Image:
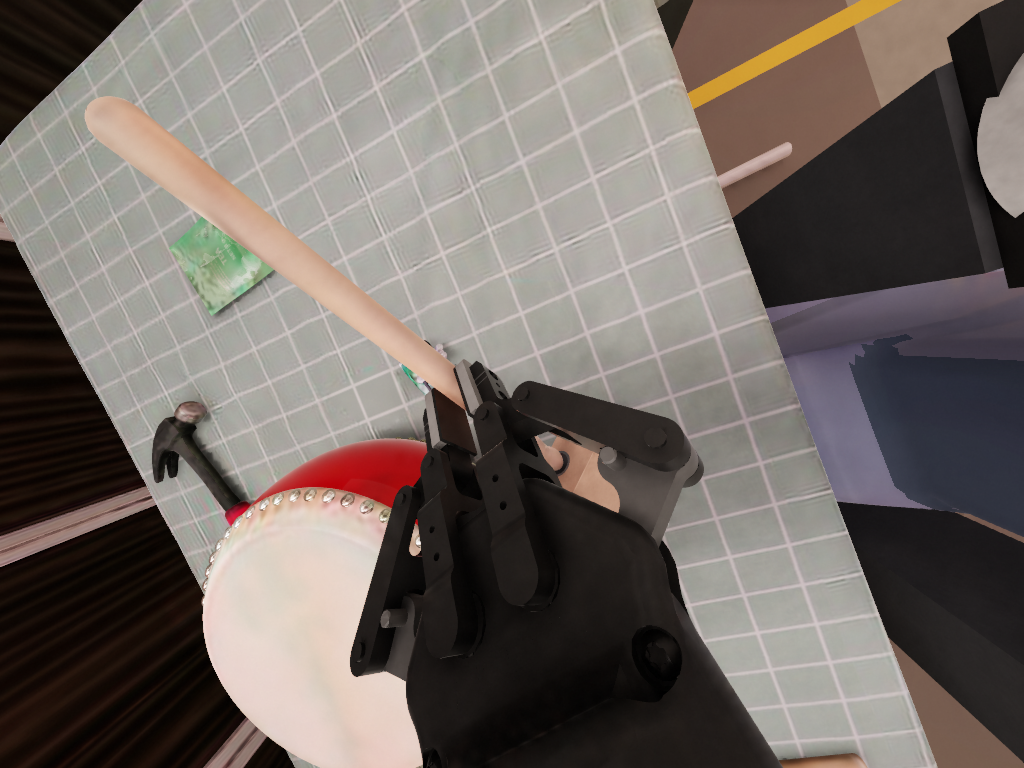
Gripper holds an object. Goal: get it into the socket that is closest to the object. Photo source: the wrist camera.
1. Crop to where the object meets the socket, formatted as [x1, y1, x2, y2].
[510, 430, 610, 530]
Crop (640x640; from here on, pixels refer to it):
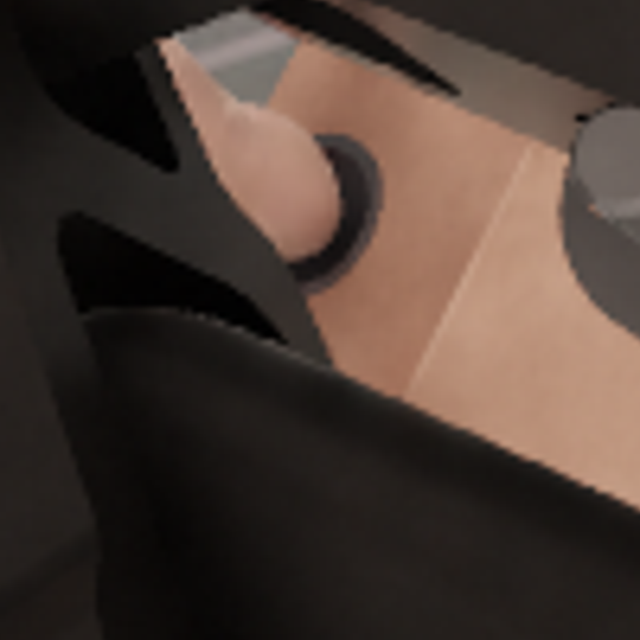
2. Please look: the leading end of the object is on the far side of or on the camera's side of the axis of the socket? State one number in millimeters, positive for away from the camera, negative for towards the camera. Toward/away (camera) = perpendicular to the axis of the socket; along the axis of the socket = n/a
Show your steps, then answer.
Leading end at (318, 228), socket at (307, 215)
Gap along the axis ≈ 1.6 mm
Pushed straight in, it lands at (327, 234)
Its miss has a component of 27.6 px towards the camera
Scale that way ≈ 6.94 px/mm
Offset = 27.6 / 6.94 = 4.0 mm
So: -4.0
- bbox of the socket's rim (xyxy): [247, 147, 369, 285]
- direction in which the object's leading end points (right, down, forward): [0.66, 0.58, 0.48]
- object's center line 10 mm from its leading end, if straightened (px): (261, 185)
